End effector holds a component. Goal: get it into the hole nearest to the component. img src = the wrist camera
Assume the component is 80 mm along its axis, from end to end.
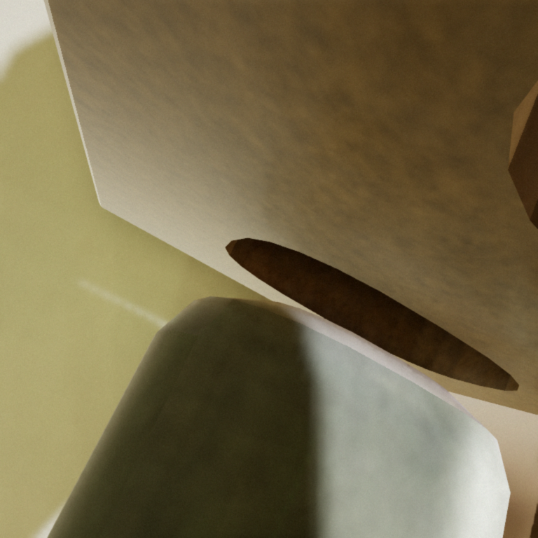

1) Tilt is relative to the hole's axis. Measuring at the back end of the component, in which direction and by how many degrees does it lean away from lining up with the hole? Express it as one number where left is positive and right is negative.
-4°
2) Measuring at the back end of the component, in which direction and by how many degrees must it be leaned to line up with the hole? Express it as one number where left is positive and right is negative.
+4°
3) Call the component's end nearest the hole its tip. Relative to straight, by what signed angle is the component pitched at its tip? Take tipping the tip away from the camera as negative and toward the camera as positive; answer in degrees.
-9°
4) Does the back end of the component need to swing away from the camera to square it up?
Yes
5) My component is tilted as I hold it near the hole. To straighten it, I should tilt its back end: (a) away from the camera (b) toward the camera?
a
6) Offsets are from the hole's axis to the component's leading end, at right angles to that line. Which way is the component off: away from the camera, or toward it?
toward
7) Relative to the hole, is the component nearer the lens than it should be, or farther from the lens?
Nearer
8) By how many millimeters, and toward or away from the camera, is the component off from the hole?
8 mm toward the camera.
